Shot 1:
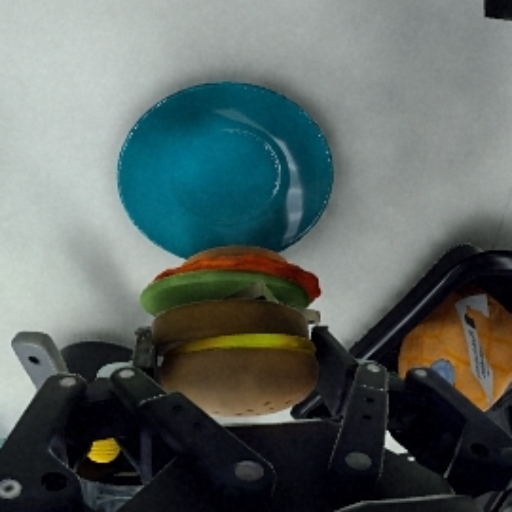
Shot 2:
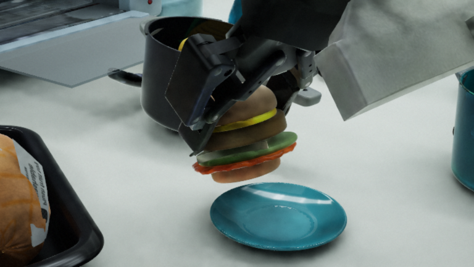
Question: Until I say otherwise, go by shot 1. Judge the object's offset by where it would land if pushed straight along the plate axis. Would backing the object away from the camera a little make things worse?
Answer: Yes

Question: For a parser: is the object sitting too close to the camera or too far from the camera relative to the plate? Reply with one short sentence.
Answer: It is too far from the camera.

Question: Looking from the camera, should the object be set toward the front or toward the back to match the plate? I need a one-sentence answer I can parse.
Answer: It should be set toward the front.

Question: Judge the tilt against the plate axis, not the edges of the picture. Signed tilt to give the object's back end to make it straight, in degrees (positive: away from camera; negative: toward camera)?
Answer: -20°

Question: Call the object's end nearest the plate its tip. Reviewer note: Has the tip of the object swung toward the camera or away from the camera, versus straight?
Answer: The tip has swung 20° toward the camera.

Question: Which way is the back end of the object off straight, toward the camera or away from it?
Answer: Away from the camera, by 20°.
